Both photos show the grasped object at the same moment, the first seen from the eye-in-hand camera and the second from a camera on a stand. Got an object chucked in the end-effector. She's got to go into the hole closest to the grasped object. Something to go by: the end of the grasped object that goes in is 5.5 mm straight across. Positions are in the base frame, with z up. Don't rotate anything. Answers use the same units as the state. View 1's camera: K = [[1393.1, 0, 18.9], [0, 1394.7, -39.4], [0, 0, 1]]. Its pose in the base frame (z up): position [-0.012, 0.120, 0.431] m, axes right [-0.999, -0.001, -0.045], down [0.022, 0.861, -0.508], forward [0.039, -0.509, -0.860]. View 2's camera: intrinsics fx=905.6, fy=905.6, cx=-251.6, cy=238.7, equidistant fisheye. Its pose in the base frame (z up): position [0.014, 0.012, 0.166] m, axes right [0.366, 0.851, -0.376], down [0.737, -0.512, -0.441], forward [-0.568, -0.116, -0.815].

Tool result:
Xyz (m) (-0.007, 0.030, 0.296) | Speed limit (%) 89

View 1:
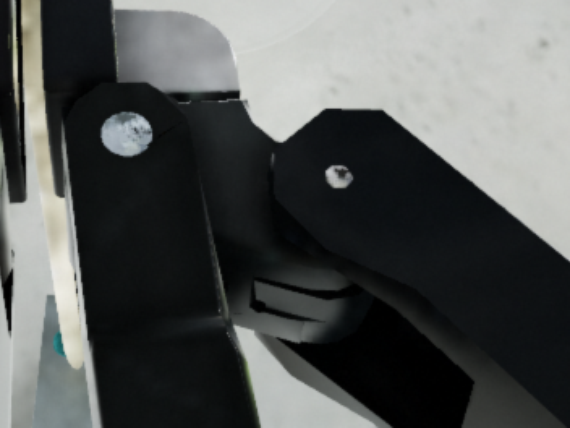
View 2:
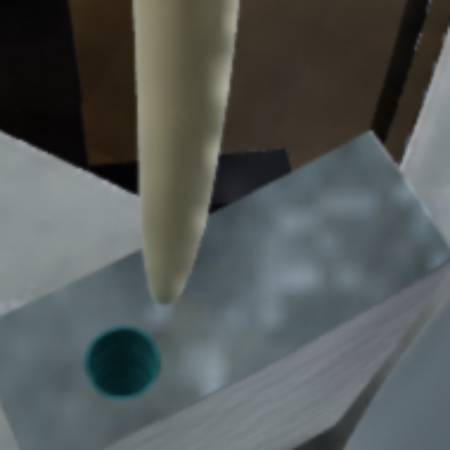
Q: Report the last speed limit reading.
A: 89%
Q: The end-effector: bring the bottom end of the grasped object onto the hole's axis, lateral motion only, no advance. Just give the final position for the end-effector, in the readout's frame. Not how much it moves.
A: (-0.005, 0.024, 0.296)
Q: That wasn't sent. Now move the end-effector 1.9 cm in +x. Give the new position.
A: (0.012, 0.030, 0.296)
